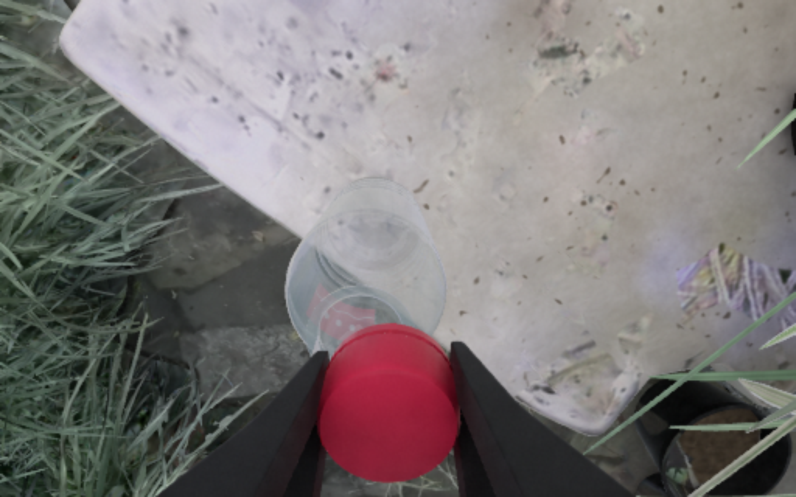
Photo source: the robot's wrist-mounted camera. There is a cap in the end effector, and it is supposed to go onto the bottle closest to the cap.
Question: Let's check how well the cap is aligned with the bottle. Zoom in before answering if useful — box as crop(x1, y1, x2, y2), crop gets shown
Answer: crop(300, 227, 570, 497)
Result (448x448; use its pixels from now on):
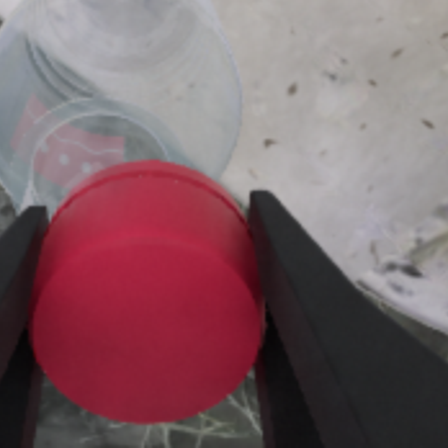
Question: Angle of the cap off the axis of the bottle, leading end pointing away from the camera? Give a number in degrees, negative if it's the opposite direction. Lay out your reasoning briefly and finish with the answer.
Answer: If it were straight, the cap would be seen about 32° from end-on
It's seen about 35° from end-on
Its tail end leans 35 - 32 = 3° farther from the camera, so its leading end points closer to the camera
=> -3
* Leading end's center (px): x=148, y=253
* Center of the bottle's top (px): x=94, y=229
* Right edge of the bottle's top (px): x=172, y=233
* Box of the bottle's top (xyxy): [17, 158, 172, 296]
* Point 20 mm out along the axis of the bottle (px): x=85, y=306
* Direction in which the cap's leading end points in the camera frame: [0.00, -0.31, 0.95]
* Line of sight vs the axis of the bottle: 30°
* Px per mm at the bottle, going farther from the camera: 5.6
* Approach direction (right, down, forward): [-0.02, -0.26, 0.97]
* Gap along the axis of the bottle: 7.0 mm
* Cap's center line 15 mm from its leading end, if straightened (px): x=149, y=315
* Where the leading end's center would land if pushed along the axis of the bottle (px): x=148, y=229
